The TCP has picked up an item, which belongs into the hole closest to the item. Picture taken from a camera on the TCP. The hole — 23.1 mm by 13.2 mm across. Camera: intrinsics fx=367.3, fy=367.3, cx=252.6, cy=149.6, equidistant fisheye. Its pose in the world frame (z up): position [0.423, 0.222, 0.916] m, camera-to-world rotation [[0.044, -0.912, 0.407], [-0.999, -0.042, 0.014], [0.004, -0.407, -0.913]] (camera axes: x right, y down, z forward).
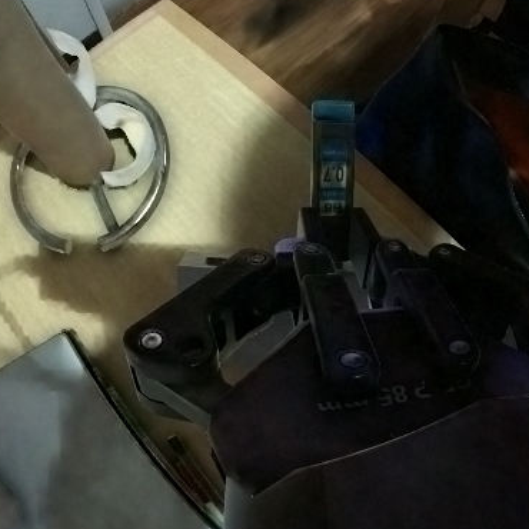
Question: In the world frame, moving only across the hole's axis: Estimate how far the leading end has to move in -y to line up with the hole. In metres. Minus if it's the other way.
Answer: -0.0027

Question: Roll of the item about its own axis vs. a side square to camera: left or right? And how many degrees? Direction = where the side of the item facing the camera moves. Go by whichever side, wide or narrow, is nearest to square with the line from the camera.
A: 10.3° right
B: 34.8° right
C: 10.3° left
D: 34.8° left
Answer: A

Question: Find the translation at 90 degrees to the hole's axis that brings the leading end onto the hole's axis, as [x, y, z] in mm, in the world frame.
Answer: [0.4, 2.7, -1.0]

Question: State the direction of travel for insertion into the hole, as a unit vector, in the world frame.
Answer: [-0.92, 0.00, -0.40]

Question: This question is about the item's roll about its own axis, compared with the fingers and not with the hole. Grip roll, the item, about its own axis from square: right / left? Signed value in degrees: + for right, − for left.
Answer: -0.4

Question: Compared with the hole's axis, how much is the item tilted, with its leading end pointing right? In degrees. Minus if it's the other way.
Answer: 1.5

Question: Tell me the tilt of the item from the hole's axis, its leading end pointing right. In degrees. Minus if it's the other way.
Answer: 1.5

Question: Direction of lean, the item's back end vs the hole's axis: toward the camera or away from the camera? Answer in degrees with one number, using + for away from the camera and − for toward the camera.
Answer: -1.5

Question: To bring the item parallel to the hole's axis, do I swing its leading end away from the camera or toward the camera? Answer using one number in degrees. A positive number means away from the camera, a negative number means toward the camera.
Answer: -1.5

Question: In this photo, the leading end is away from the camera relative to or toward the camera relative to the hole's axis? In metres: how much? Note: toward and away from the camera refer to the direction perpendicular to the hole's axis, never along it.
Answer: Can't tell exactly from this view: probably between 0.0090 m toward and 0.0020 m away. I'd look again from closer, or from another side.
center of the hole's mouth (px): x=322, y=265
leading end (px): x=329, y=259
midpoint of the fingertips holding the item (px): x=330, y=224
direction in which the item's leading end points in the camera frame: [-0.01, 1.00, 0.01]
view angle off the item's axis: 72.5°
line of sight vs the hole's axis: 73.1°
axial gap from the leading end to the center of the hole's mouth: 0.0032 m
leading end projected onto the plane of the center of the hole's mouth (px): x=328, y=265
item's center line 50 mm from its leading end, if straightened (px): x=335, y=154
